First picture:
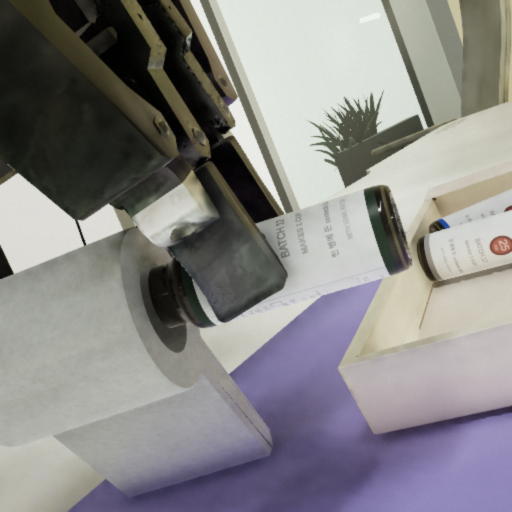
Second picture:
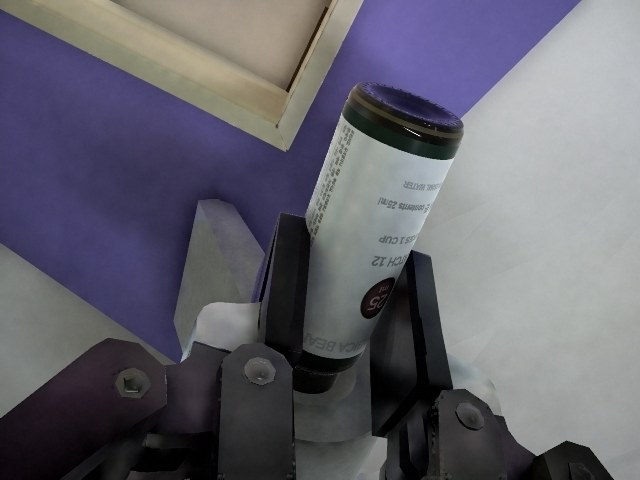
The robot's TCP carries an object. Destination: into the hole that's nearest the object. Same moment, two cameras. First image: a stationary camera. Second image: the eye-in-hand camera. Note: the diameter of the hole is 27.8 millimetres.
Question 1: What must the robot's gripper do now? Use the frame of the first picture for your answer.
Swing the object's back end 3° up in the image, pivoting on its leading end. Shift the object 2.7 mm down in the image. Then slide it straight in.
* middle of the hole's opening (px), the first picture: (164, 306)
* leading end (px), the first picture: (163, 297)
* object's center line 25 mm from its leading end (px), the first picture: (243, 272)
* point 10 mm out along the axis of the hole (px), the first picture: (195, 295)
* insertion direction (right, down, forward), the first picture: [-0.91, 0.34, 0.23]
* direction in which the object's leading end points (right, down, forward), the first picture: [-0.93, 0.28, 0.25]
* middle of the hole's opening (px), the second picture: (304, 362)
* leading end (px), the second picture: (302, 366)
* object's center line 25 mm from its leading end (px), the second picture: (335, 287)
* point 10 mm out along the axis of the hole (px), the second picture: (315, 333)
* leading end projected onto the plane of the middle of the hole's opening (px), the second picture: (301, 368)
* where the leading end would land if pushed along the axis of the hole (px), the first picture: (161, 297)

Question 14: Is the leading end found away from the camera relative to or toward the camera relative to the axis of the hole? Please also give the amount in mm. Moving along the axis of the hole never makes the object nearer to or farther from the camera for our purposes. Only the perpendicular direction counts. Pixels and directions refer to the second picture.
2.6 mm toward

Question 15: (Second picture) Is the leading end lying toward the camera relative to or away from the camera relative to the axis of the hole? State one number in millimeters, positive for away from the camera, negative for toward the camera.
-2.6
